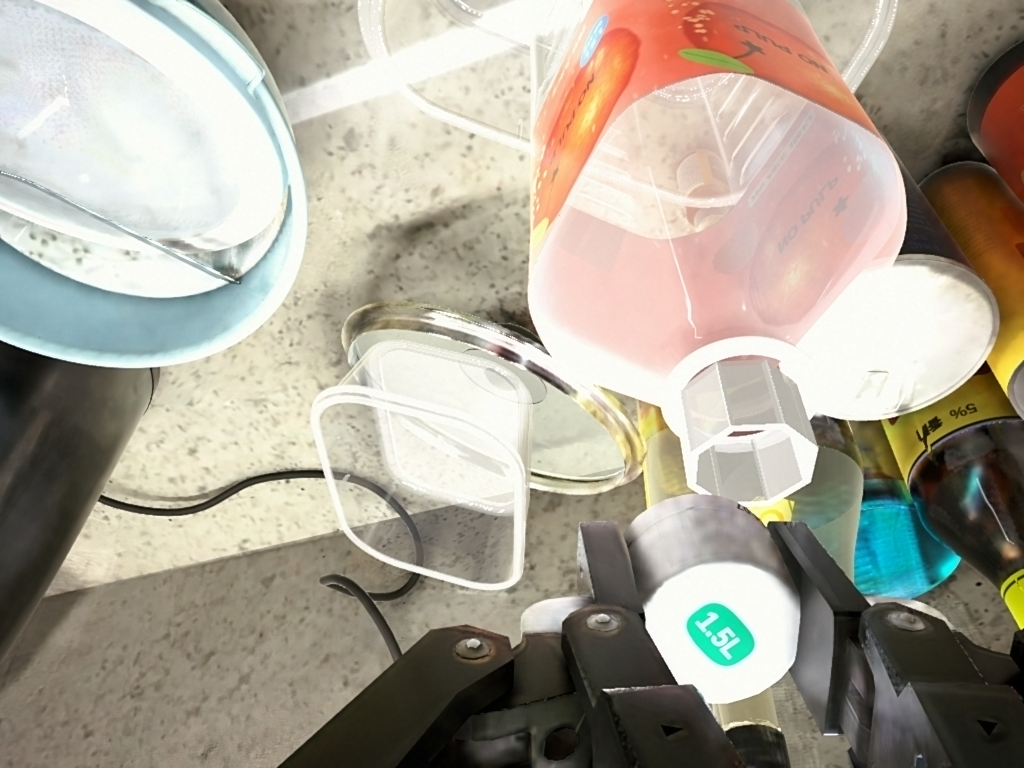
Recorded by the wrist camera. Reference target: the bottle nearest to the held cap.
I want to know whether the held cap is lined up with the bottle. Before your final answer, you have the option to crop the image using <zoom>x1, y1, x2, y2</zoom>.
<zoom>460, 280, 940, 760</zoom>
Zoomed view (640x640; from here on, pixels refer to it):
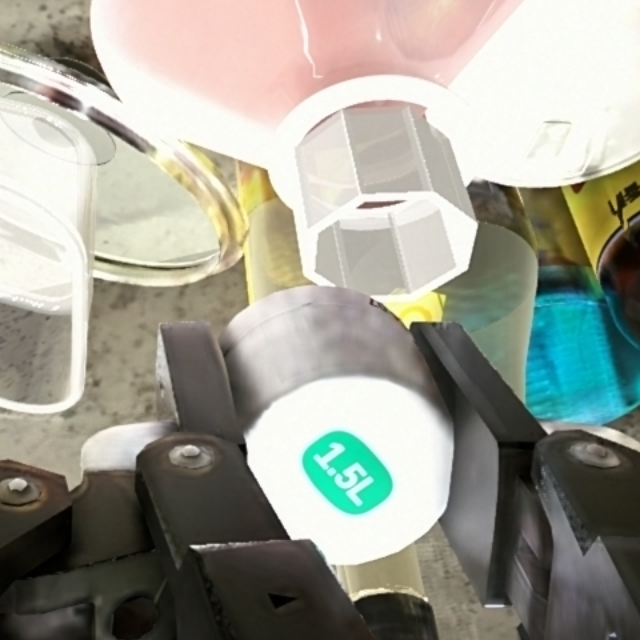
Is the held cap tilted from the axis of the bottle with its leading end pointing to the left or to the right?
left
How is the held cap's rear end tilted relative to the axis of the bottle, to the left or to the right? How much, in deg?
8° right
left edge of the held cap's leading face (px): (205, 403)
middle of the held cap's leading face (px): (312, 380)
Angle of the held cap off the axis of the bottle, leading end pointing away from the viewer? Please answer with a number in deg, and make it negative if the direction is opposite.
23
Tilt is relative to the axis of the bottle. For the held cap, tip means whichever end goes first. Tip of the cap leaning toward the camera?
No
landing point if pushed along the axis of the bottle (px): (301, 306)
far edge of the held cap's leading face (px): (337, 469)
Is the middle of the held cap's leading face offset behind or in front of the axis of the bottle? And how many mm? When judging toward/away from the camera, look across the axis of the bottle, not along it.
10 mm behind
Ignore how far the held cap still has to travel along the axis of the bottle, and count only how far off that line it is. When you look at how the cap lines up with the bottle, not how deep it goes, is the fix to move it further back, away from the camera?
No
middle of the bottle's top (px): (388, 250)
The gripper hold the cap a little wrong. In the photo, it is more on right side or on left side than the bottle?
Left side
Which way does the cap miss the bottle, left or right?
left
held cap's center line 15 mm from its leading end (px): (334, 439)
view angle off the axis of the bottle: 50°
